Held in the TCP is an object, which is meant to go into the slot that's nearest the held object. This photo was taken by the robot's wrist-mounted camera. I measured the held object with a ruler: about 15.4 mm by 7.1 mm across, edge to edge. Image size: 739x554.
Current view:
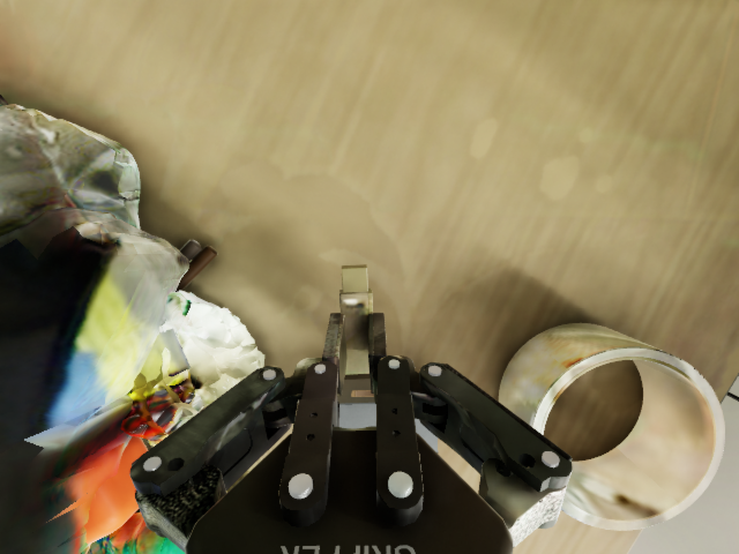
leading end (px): [359, 371]
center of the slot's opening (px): [369, 393]
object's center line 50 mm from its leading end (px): [355, 278]
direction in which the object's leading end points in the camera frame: [0.03, 0.94, 0.33]
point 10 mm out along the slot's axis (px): [368, 374]
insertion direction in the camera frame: [0.04, 0.99, 0.11]
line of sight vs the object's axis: 58 degrees
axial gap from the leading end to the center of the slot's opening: 14 mm
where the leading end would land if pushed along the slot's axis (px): [360, 398]
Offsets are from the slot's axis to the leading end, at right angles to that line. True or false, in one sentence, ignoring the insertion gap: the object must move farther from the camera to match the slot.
True, it must move farther from the camera.
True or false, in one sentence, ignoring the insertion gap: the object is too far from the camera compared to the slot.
False, it is not too far from the camera.
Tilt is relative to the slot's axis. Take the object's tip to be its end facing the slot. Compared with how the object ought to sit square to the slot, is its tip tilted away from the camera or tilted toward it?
Away from the camera
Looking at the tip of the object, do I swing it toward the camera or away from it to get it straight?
Toward
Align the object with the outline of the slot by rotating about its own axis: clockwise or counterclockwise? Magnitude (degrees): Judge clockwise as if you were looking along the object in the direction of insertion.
clockwise, 3 degrees
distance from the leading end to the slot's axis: 7 mm
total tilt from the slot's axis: 13 degrees
